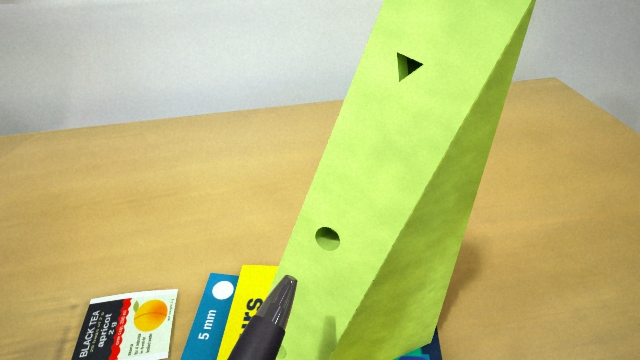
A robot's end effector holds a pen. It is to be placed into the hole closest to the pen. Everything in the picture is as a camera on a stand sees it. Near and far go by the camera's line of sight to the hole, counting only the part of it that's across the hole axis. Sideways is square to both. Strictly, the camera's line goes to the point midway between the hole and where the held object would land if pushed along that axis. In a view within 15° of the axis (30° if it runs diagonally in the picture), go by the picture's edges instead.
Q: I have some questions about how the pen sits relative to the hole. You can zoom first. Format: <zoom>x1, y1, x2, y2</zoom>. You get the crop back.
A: <zoom>160, 110, 410, 360</zoom>
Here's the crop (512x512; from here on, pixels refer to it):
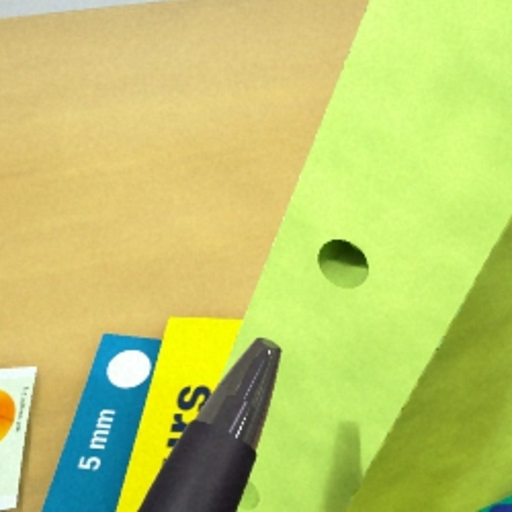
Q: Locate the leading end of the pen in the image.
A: (269, 343)
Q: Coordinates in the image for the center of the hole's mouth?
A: (343, 264)
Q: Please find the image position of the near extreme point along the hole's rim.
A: (357, 246)
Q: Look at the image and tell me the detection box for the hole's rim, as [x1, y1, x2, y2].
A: [318, 239, 368, 288]
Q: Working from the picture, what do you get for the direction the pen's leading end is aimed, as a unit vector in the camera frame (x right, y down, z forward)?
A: [0.39, -0.74, 0.54]
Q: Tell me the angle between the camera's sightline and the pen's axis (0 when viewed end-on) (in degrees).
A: 71°
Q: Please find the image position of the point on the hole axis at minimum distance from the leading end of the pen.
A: (255, 372)
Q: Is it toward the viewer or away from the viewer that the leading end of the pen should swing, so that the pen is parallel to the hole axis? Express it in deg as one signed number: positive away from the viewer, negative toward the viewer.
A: 27
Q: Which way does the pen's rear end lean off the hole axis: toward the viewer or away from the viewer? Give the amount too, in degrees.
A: away, 27°
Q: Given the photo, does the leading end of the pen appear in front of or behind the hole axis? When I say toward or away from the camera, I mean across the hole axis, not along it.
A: in front
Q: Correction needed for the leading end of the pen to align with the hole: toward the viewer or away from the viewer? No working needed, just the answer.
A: away
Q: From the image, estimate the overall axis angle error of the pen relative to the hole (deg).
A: 29°
